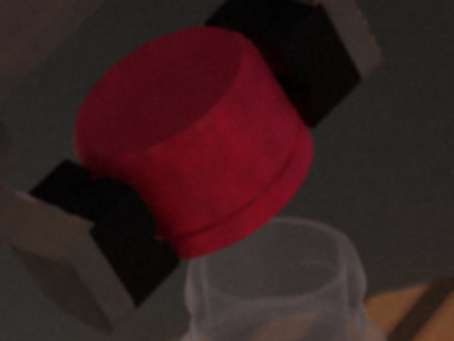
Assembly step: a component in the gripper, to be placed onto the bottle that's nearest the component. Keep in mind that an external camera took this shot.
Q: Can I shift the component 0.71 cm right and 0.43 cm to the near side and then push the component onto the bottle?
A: No. Swing the component's upper end 22° right and 6° to the far side, pivoting on its lower end. Then make that move, and guide it straight on.
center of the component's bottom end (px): (218, 185)
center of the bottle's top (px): (272, 260)
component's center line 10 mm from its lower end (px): (187, 136)
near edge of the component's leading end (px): (226, 246)
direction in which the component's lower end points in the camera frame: [0.47, 0.68, 0.56]
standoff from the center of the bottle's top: 1.13 cm
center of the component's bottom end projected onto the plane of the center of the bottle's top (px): (224, 249)
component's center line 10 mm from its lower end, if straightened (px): (212, 126)
